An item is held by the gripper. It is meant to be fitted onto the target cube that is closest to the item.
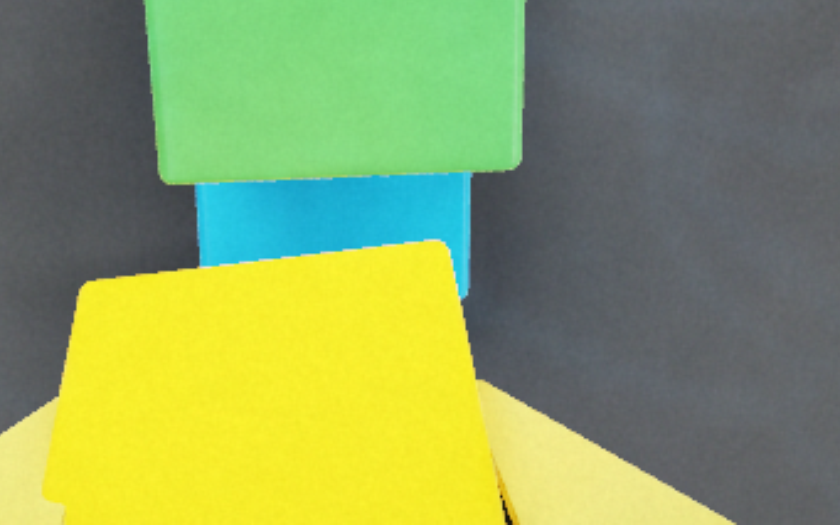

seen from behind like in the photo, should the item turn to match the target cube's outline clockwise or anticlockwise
clockwise

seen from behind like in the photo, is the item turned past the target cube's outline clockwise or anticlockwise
anticlockwise

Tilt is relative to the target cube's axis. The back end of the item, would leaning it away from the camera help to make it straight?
No

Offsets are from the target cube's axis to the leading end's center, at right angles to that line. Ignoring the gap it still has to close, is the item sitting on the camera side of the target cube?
Yes

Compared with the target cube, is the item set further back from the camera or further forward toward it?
Further forward

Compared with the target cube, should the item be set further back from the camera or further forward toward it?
Further back

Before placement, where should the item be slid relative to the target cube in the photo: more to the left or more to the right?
It should be slid more to the right.
